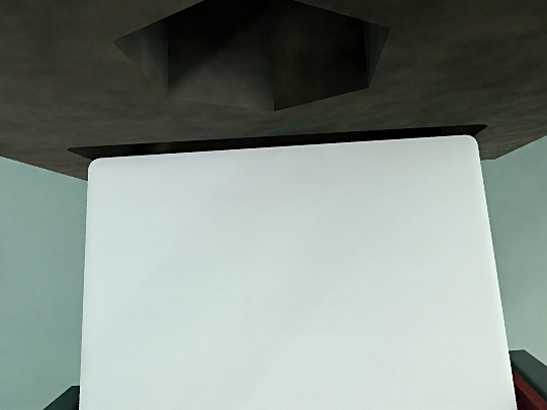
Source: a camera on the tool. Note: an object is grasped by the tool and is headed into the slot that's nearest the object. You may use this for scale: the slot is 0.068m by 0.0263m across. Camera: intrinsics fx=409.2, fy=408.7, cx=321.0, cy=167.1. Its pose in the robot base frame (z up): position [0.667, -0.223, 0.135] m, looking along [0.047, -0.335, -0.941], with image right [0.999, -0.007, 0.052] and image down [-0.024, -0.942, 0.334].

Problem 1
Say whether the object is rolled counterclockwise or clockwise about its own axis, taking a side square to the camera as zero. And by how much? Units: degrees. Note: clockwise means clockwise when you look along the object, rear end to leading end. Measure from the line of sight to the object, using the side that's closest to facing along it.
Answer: 2.3° counterclockwise
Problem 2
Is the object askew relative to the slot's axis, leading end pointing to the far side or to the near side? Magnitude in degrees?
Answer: 0.5° to the far side
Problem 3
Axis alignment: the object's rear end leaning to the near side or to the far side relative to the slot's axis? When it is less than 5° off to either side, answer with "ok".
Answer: ok
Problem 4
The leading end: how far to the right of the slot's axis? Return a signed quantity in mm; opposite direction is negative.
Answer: 1
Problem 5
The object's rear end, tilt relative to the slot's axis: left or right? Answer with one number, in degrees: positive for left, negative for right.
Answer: -0.3
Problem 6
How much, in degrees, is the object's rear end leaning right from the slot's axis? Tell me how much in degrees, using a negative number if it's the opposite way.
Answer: 0.3
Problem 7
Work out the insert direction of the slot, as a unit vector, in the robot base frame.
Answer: [-0.03, 0.86, -0.50]
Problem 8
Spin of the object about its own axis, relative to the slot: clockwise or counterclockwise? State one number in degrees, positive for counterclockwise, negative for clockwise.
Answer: 0.0
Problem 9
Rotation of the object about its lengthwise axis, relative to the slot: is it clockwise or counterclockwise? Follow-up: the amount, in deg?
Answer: 0.0°
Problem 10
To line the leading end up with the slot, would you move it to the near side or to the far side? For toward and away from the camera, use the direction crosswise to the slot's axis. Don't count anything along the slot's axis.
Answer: near side
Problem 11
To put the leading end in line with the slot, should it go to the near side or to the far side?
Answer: near side
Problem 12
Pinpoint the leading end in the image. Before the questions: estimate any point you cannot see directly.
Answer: (289, 159)
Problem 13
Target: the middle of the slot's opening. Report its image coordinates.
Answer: (285, 153)
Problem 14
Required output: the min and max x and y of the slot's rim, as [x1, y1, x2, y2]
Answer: [61, 123, 492, 175]
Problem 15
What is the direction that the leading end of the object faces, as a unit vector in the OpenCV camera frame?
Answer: [-0.07, -0.98, 0.19]
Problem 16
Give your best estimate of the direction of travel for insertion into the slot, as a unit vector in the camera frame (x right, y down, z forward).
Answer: [-0.07, -0.98, 0.18]
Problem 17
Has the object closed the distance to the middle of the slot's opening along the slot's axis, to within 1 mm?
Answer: yes
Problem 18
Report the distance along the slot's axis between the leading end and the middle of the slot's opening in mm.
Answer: 0 mm
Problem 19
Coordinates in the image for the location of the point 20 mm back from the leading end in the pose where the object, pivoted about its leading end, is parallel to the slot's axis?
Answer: (294, 263)
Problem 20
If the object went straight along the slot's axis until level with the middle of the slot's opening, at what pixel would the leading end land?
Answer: (289, 156)
